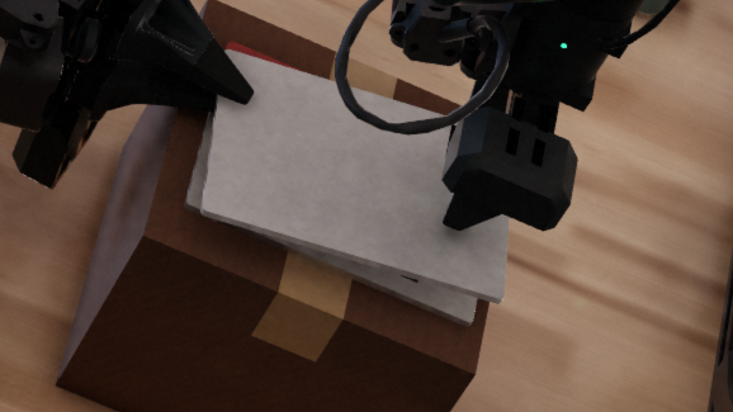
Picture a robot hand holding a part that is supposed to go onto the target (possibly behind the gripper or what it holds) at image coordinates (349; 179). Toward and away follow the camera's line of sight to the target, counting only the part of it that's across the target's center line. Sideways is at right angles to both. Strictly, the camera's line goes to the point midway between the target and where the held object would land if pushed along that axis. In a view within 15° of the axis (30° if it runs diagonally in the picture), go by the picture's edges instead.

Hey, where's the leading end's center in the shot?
(360, 177)
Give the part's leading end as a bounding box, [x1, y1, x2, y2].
[199, 52, 512, 305]
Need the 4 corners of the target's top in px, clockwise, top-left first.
(229, 38), (505, 157), (473, 324), (185, 203)
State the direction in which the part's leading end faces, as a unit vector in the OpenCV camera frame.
[-0.34, 0.69, 0.63]
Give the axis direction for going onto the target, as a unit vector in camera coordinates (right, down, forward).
[-0.41, 0.63, 0.66]
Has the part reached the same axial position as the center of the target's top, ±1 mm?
No
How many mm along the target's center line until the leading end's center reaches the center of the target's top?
20.8 mm
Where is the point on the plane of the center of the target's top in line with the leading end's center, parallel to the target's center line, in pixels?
(344, 203)
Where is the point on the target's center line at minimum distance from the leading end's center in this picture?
(365, 154)
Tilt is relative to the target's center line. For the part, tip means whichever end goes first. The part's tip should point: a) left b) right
a
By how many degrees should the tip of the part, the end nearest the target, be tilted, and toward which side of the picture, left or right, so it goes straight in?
5° to the left
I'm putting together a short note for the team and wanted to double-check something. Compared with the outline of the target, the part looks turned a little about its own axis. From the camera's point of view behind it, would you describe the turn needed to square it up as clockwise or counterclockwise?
Clockwise
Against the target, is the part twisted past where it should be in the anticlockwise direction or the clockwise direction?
anticlockwise
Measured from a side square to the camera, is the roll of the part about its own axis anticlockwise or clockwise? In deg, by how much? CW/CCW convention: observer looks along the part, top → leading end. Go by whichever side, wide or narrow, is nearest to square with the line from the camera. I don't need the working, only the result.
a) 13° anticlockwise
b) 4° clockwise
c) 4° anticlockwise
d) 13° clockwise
a
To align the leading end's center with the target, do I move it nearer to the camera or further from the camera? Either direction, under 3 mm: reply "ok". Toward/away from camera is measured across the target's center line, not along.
Further
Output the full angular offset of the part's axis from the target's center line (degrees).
6°
